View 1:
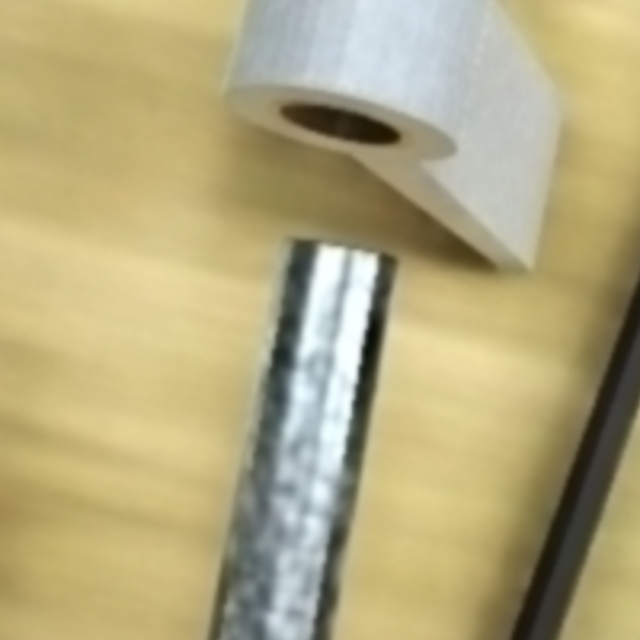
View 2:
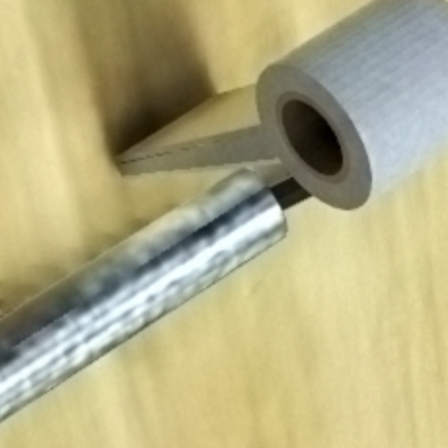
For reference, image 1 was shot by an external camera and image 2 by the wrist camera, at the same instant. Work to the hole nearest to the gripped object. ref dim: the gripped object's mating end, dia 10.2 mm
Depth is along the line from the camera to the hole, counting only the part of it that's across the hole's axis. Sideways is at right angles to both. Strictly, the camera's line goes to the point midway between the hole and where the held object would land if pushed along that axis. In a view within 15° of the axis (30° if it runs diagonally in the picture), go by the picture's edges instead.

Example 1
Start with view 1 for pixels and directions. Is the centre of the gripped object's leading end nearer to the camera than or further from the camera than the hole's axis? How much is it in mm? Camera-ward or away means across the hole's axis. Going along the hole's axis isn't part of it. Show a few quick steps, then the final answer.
View 1: leading end at (341,247), hole at (340,124)
View 2: leading end at (262,202), hole at (311,137)
Let g be the gap along the axis, d the offset away from view 1's camera, and s the offset to the right in view 1
s ≈ 2.5 mm
In view 1 it looks 10.2 mm out along the axis: 0.97 g + 0.23 d = 10.2
In view 2 it looks 3.3 mm across the axis (down is positive): -0.59 d + 0.81 s = 3.3
Solving: g = 11.0 mm, d = -2.2 mm
Answer: Nearer, 2.2 mm
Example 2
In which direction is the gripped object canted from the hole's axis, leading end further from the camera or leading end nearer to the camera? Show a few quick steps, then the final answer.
If it were straight, the gripped object would be seen about 81° from end-on
It's seen about 87° from end-on
Its rear end leans 87 - 81 = 6° further from the camera, so its leading end points nearer to the camera
Answer: Nearer
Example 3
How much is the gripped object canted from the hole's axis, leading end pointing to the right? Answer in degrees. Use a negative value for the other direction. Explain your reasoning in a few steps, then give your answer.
Leading end at (341,247)
20 mm back along its center line: (298,486)
If it were straight, that would be at (285,485)
The difference has a component of 12.8 px to the right
At about 12.16 px/mm, that's 12.8 / 12.16 = 1.1 mm
Its rear end leans asin(1.1 / 20) = 3° that way, so its leading end points to the left
Answer: -3
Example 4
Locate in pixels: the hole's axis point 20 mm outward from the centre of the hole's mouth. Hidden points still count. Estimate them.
(287,348)
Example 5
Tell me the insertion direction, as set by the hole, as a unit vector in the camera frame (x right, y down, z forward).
[0.21, -0.94, 0.28]
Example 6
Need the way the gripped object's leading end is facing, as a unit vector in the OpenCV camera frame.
[0.17, -0.97, 0.17]
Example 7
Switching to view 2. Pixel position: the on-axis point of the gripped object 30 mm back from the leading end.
(61,330)
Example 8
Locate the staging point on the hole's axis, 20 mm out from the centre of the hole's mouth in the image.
(191,217)
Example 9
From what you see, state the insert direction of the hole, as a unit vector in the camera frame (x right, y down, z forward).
[0.79, -0.45, 0.41]
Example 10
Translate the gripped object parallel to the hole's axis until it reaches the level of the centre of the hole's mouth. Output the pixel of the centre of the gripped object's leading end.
(327,158)
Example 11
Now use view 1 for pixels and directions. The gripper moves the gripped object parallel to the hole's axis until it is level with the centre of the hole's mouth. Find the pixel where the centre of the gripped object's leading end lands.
(369,125)
